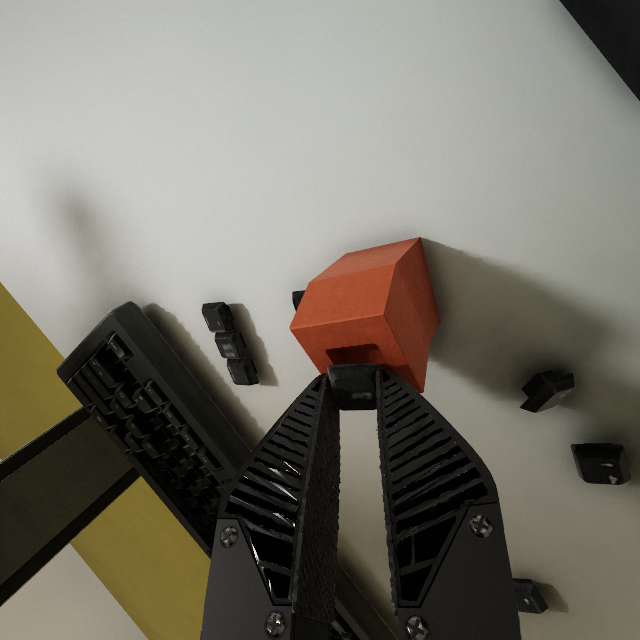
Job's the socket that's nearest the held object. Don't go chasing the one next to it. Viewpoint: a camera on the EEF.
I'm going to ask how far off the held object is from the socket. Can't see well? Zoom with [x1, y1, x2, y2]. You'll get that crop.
[310, 290, 440, 420]
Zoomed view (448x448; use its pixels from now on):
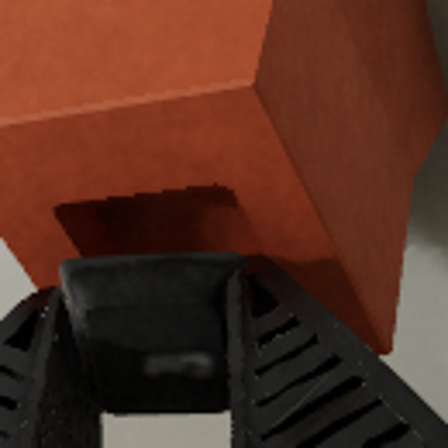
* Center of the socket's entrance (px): (174, 259)
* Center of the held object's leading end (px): (165, 292)
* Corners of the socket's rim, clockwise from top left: (48, 205), (228, 182), (299, 312), (127, 325)
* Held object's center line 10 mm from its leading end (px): (157, 359)
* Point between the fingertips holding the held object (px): (161, 286)
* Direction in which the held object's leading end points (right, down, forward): [0.16, -0.53, 0.83]
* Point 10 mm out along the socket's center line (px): (154, 337)
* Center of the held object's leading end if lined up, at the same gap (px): (166, 289)
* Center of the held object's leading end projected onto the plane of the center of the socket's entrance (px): (173, 261)

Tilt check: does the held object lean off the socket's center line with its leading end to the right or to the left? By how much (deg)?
Left, 5 deg

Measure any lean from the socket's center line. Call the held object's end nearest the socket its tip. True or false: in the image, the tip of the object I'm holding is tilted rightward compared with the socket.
False

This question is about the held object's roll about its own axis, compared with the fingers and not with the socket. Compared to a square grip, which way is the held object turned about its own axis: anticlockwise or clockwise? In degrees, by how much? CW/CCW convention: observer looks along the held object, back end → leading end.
Clockwise, 9 deg

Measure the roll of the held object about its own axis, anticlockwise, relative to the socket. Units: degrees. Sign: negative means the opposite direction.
-14

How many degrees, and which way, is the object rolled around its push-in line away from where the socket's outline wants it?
14° clockwise.

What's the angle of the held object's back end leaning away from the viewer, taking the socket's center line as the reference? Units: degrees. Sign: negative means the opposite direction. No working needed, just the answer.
-14

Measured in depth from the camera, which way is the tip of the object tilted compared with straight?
Away from the camera
